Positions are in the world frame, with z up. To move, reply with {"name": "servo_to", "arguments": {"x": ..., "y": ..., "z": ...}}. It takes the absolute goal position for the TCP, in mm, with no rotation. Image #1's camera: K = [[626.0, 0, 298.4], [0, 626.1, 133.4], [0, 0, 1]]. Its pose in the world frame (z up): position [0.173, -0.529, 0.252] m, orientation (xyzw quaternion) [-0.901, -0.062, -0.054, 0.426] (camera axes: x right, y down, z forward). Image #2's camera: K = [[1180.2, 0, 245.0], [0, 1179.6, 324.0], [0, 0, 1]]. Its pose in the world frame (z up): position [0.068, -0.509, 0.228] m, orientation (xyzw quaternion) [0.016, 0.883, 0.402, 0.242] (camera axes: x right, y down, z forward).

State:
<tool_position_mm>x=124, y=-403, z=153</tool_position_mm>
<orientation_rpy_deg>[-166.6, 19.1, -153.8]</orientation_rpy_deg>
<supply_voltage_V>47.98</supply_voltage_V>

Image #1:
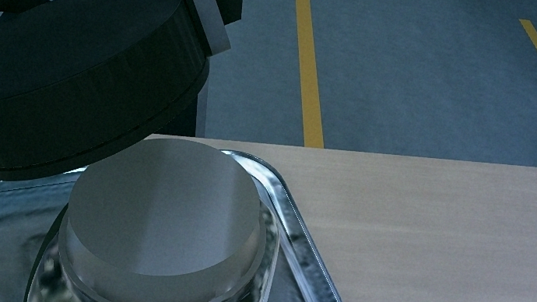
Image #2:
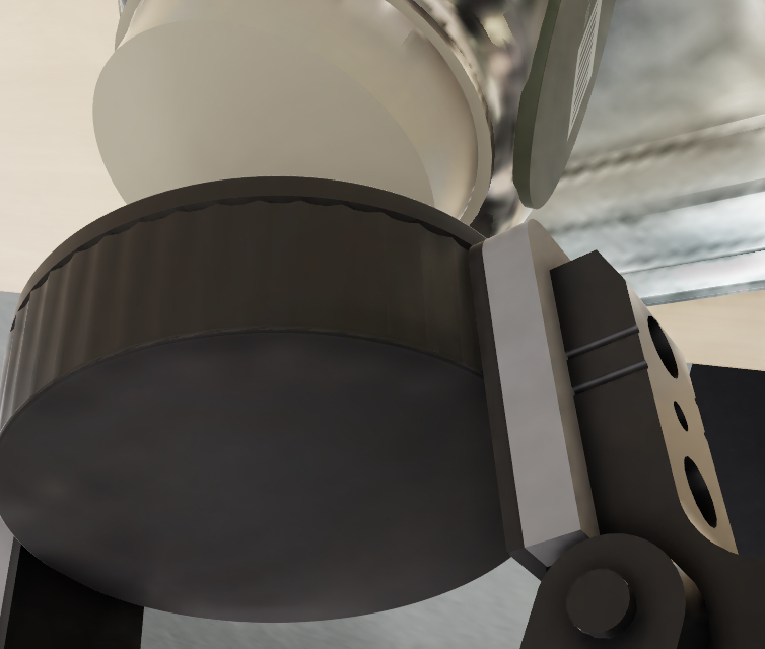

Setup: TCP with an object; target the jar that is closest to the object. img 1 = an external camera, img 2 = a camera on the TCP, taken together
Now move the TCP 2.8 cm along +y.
{"name": "servo_to", "arguments": {"x": 124, "y": -375, "z": 153}}
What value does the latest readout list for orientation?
[-166.6, 19.1, -153.8]
